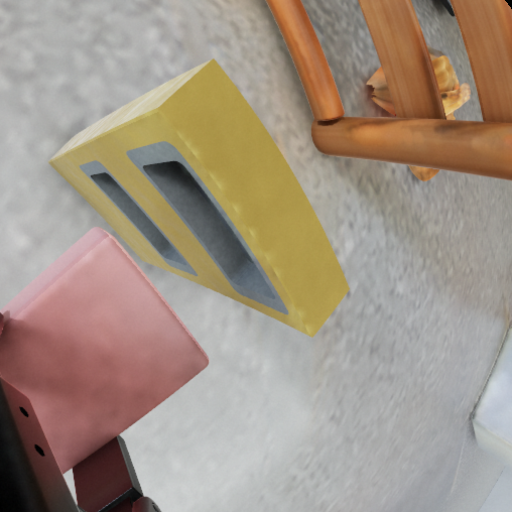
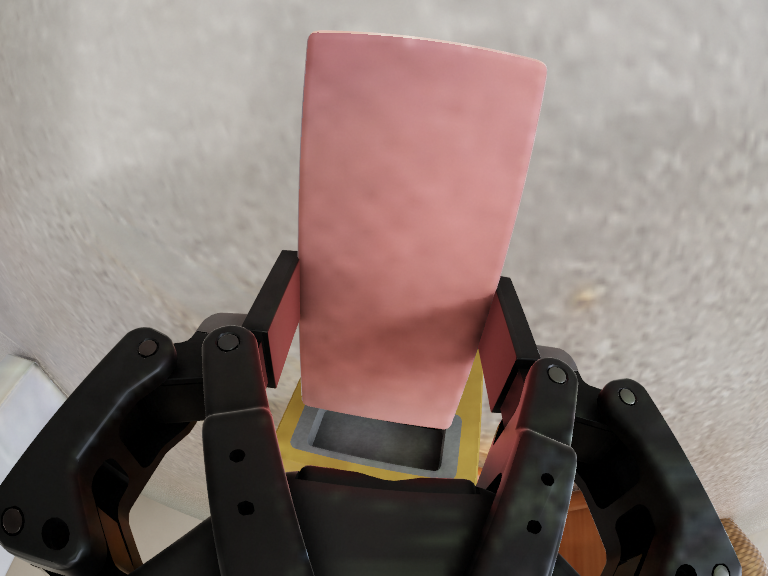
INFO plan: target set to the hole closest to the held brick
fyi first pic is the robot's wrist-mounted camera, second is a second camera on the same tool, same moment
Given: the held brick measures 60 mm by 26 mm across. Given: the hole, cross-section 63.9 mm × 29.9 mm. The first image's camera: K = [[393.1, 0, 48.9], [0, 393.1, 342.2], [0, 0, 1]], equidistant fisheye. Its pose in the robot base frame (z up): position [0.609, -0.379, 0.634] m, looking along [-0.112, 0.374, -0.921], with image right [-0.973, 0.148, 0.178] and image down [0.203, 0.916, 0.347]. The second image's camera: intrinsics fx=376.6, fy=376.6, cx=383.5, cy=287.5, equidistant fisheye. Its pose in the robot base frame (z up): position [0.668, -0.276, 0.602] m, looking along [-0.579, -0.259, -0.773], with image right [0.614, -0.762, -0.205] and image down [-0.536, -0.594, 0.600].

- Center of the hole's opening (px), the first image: (212, 231)
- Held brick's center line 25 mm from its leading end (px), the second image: (385, 353)
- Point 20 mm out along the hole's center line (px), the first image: (176, 270)
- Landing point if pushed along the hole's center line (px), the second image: (377, 434)
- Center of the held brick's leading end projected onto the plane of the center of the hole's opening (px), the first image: (213, 231)
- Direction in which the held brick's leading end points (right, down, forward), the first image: [0.74, -0.63, -0.24]
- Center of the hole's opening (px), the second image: (378, 432)
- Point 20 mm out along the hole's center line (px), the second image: (378, 410)
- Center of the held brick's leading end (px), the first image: (157, 292)
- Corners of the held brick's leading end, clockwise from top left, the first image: (97, 223), (110, 232), (213, 363), (189, 336)
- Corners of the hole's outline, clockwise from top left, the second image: (323, 395), (447, 418), (440, 472), (304, 444)

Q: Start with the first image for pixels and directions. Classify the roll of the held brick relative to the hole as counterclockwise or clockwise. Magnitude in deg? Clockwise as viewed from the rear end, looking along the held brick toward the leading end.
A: Counterclockwise, 4 degrees
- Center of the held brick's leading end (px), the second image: (379, 398)

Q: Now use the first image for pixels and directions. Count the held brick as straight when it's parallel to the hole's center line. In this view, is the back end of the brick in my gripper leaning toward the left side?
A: Yes

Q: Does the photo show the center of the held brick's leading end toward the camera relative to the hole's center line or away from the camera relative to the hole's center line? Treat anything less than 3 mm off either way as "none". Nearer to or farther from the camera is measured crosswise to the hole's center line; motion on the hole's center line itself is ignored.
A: none
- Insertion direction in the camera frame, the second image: [-0.03, 0.79, 0.62]

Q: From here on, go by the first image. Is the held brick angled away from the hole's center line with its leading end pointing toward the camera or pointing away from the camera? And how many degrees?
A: Toward, 5 degrees

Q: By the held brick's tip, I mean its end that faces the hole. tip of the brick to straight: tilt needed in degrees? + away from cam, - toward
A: +5°
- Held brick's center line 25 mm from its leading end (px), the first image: (102, 337)
